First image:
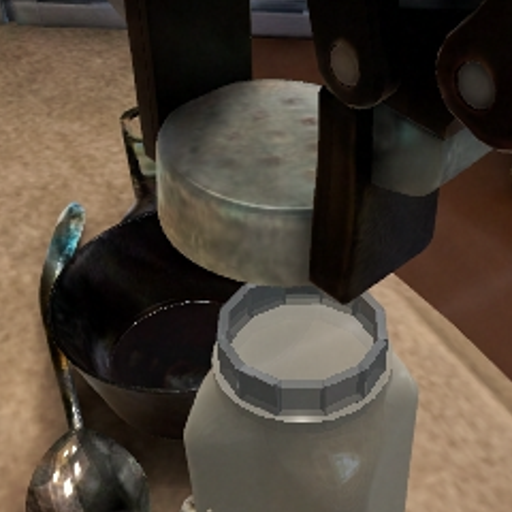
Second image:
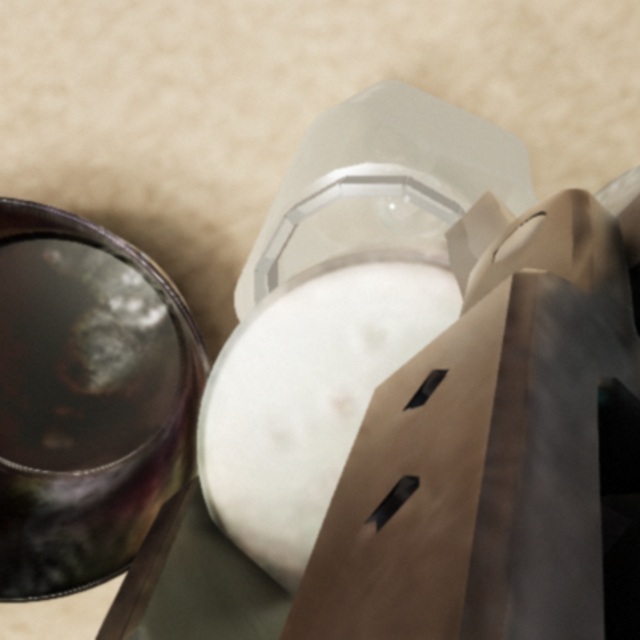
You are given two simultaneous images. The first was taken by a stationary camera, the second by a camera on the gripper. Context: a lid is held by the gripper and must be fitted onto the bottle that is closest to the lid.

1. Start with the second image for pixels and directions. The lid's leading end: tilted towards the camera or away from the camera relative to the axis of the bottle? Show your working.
If it were straight, the lid would be seen about 21° from end-on
It's seen about 15° from end-on
Its back end leans 21 - 15 = 6° towards the camera, so its leading end points away from the camera
Answer: away
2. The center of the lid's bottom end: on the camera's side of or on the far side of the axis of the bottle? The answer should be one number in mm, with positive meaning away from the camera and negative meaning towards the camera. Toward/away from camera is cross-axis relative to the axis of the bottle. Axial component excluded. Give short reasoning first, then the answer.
The second image: leading end at (401, 408), bottle at (373, 301)
The first image: leading end at (274, 213), bottle at (301, 324)
Let g be the gap along the axis, d the offset away from the second image's camera, and s the offset to the right in the second image
s ≈ 7.1 mm
In the second image it looks 10.8 mm out along the axis: 0.27 g + 0.96 d - 0.08 s = 10.8
In the first image it looks 19.5 mm out along the axis: 0.72 g + 0.19 d - 0.66 s = 19.5
Solving: g = 32.9 mm, d = 2.6 mm
Answer: 2.6
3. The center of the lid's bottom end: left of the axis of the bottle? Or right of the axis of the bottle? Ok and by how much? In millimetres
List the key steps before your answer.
Leading end at (401, 408), bottle at (373, 301)
Gap along the axis ≈ 32.7 mm
Pushed straight on, it lands at (416, 329)
Its miss has a component of 48.6 px right
Scale that way ≈ 6.87 px/mm
Offset = 48.6 / 6.87 = 7.1 mm
Answer: right, 7.1 mm
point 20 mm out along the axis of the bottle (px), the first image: (300, 248)
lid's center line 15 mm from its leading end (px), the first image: (280, 141)
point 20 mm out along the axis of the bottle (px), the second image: (359, 341)
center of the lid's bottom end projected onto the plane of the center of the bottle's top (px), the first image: (279, 345)
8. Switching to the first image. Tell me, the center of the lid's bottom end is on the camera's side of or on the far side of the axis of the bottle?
camera's side
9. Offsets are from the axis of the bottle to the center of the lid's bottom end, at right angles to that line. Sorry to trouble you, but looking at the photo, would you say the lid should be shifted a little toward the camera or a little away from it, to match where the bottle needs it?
away
